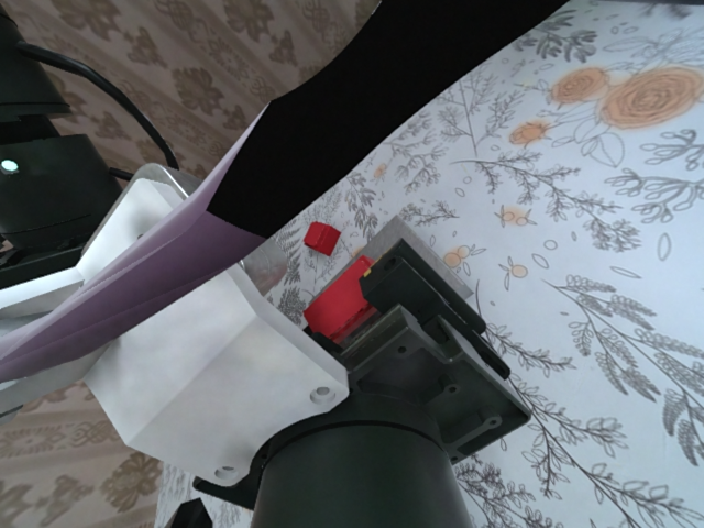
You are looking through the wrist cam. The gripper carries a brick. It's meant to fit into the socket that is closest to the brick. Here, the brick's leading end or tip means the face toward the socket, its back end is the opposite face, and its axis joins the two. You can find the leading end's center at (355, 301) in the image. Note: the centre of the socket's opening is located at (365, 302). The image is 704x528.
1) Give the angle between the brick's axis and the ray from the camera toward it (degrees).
25
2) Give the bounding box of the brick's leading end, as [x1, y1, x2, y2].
[316, 258, 399, 344]
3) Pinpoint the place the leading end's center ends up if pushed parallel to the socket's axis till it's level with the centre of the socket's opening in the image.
(364, 305)
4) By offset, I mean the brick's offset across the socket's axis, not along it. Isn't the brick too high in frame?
No
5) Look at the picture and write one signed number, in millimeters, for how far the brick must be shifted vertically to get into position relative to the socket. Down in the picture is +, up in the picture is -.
-2 mm
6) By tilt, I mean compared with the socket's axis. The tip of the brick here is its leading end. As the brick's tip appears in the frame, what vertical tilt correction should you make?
Tip tilted down
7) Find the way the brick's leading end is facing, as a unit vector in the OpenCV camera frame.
[0.44, 0.14, 0.89]
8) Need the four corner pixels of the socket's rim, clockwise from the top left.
(331, 311), (384, 261), (406, 292), (345, 344)
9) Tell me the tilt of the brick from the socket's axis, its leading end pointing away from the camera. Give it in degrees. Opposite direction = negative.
16
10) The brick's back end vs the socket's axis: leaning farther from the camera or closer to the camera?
Closer
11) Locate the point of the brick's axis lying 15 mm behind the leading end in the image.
(345, 302)
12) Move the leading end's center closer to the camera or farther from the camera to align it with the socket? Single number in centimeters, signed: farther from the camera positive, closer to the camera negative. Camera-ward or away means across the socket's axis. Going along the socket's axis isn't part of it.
0.0
